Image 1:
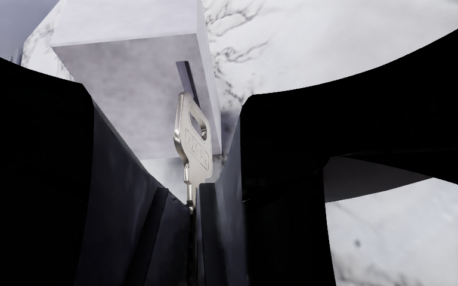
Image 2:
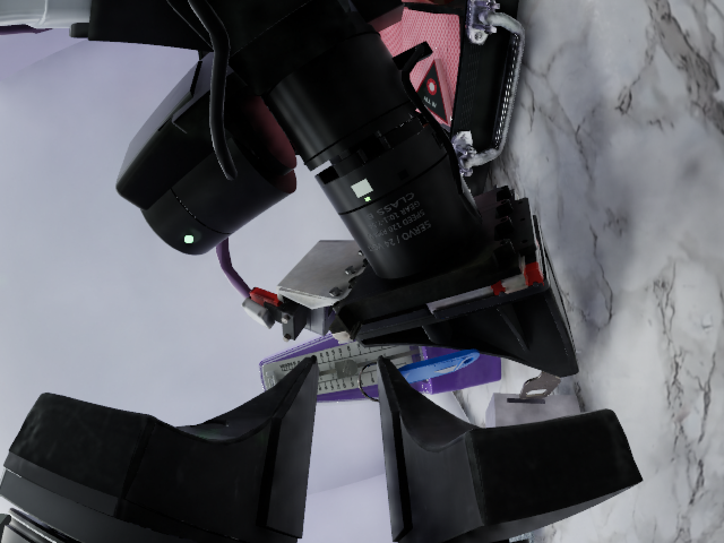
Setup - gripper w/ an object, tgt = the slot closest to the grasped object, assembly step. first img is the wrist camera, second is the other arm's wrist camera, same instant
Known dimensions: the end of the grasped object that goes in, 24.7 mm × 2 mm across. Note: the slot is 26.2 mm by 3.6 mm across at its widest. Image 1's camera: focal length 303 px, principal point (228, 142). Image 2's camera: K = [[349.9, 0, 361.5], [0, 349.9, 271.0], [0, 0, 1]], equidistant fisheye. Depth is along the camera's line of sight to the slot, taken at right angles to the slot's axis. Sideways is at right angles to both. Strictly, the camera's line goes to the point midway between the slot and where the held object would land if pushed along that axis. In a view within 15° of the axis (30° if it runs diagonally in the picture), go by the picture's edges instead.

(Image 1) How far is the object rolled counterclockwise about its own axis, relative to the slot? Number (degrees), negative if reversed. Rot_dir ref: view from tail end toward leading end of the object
11
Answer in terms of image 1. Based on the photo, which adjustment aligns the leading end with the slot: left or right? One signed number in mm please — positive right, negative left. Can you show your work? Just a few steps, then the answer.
Leading end at (196, 107), slot at (190, 93)
Gap along the axis ≈ 2.5 mm
Pushed straight in, it lands at (196, 101)
Its miss has a component of 5.6 px right
Scale that way ≈ 3.23 px/mm
Offset = 5.6 / 3.23 = 1.7 mm
=> -1.7
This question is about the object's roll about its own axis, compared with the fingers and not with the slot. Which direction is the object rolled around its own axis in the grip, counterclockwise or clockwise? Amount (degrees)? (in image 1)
counterclockwise, 20 deg
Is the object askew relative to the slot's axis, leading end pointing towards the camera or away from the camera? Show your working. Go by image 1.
Leading end at (196, 107)
30 mm back along its center line: (194, 201)
If it were straight, that would be at (193, 197)
The difference has a component of 4.2 px away from the camera
At about 1.45 px/mm, that's 4.2 / 1.45 = 2.9 mm
Its tail end leans asin(2.9 / 30) = 6° that way, so its leading end points towards the camera
=> towards
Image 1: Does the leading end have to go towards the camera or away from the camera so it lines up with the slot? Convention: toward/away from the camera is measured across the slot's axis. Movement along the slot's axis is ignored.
towards
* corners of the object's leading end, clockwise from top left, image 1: (179, 88), (185, 87), (210, 123), (204, 124)
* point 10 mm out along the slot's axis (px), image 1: (189, 119)
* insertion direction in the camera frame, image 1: [-0.04, -0.84, 0.54]
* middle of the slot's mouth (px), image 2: (526, 401)
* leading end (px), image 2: (532, 397)
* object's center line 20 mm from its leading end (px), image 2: (545, 378)
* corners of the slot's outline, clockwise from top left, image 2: (506, 397), (544, 399), (545, 403), (507, 402)
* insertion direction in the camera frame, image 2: [0.04, 0.82, 0.57]
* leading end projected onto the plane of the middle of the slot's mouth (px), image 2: (531, 399)
